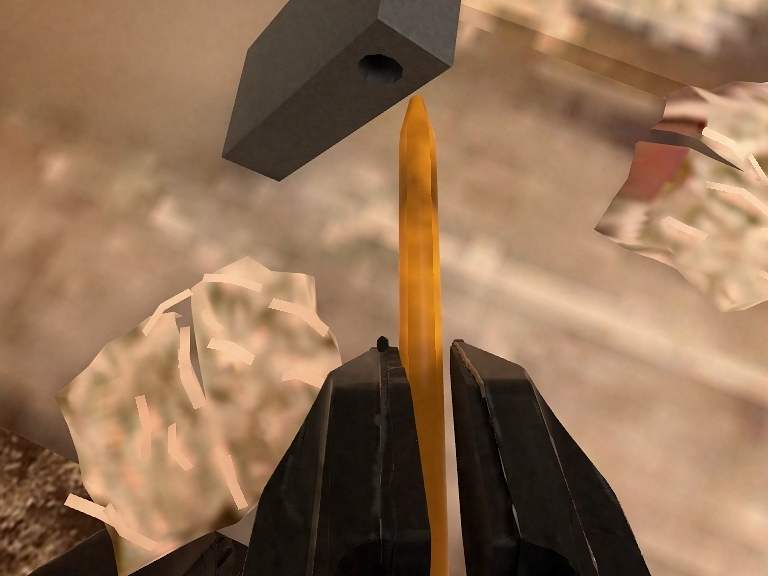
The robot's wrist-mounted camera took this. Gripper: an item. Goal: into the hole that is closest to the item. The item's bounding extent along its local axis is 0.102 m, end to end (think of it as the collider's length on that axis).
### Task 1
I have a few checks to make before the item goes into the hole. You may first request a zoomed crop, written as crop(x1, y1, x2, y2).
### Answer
crop(310, 10, 520, 220)
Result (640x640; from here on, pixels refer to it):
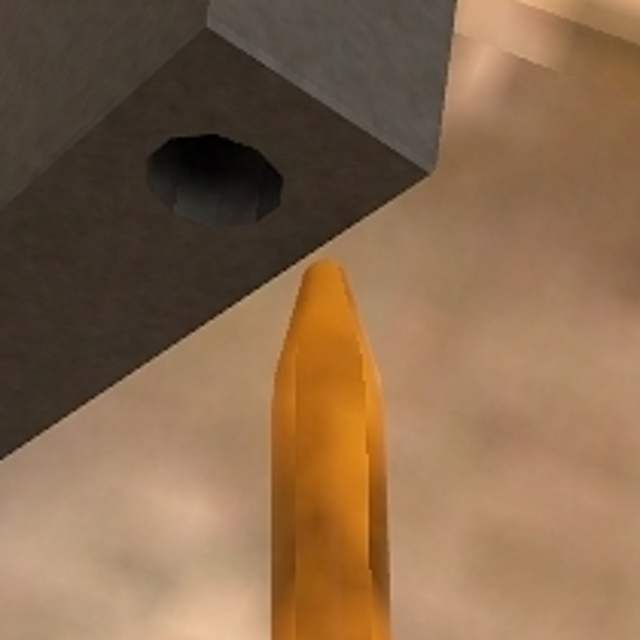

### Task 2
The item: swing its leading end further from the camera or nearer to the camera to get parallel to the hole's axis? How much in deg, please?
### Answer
nearer, 4°

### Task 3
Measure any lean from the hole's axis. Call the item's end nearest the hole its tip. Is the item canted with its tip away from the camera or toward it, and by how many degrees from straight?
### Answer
Tip away from the camera, 4°

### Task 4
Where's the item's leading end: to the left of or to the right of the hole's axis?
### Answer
right

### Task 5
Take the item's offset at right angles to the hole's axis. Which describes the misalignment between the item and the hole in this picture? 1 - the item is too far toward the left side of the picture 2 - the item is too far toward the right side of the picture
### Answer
2

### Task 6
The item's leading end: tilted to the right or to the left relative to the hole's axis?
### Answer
left

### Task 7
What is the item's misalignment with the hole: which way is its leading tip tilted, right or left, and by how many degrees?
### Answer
Left, 7 degrees

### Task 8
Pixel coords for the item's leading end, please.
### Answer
(324,266)

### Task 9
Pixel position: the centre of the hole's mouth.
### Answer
(214,182)

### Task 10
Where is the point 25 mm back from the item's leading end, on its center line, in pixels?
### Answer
(329,582)

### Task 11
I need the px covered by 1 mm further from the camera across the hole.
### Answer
9.1

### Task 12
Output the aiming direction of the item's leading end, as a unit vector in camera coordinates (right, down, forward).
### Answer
[0.01, -0.94, 0.34]

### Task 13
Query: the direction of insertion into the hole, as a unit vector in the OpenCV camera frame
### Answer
[0.14, -0.95, 0.29]

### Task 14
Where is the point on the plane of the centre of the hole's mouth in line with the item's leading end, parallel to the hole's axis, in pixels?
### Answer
(332,205)

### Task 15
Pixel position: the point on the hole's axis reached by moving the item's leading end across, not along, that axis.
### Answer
(203,243)

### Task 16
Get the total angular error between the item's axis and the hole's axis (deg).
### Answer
8°

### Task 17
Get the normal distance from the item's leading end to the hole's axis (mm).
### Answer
9 mm
